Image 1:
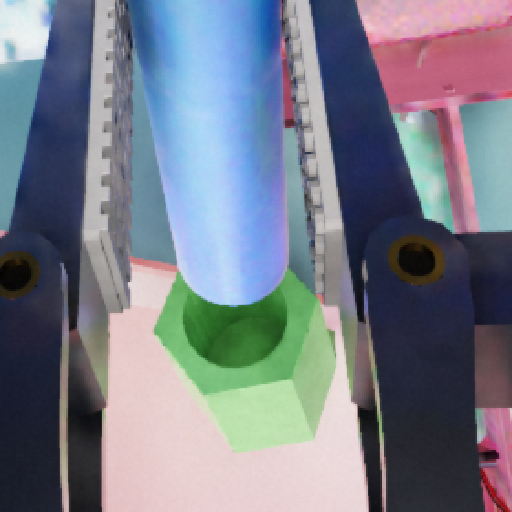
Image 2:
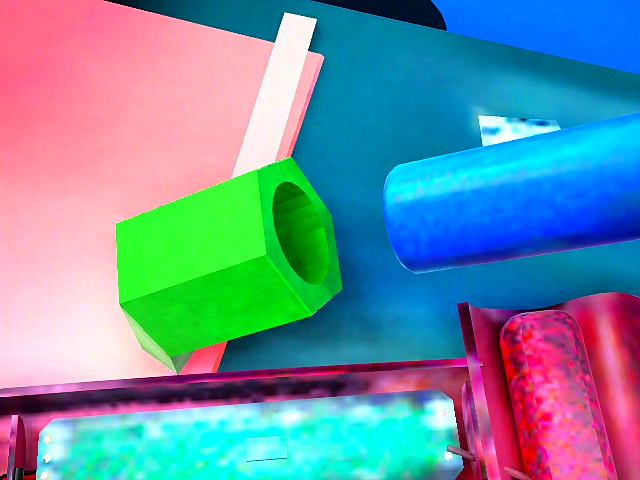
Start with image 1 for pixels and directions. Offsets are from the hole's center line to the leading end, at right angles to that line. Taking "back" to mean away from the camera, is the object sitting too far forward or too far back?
too far back
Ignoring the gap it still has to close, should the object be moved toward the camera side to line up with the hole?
Yes
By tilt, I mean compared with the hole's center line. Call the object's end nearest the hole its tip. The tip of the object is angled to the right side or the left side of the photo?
It is angled to the left side.
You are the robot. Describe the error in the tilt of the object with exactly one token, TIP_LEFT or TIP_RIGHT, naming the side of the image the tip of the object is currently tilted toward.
TIP_LEFT
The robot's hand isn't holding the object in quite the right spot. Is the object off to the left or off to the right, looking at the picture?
It's off to the right.
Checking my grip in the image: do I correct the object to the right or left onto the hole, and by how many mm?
Left, 4.6 mm
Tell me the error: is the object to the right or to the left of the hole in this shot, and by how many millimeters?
To the right, 4.6 millimeters
